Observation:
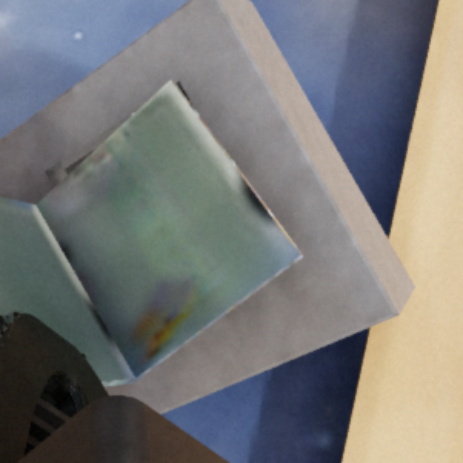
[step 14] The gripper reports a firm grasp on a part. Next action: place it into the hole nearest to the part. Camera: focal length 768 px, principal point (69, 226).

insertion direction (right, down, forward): [0.50, -0.12, 0.86]
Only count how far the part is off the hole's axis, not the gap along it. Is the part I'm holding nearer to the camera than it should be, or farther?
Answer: It's nearer than it should be.
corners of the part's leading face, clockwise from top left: (35, 212), (175, 82), (303, 256), (133, 383)
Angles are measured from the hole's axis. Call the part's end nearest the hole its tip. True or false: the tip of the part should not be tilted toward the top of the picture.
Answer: False
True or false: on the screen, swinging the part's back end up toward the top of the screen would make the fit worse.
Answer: True
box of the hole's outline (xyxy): [44, 80, 273, 327]
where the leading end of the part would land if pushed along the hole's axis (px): (205, 215)
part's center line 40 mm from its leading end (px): (38, 204)
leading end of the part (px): (154, 231)
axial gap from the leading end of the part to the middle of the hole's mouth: 30.2 mm
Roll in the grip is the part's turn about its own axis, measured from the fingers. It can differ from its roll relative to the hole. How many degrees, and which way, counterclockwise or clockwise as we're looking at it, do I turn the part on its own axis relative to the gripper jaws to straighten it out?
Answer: 2 degrees counterclockwise
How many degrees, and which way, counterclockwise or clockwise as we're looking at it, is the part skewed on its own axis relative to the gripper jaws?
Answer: 2 degrees clockwise
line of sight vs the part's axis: 29°
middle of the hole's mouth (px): (150, 209)
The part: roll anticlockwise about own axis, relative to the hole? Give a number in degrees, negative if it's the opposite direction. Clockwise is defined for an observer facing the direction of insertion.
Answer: 11
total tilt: 14°
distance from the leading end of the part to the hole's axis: 14.1 mm
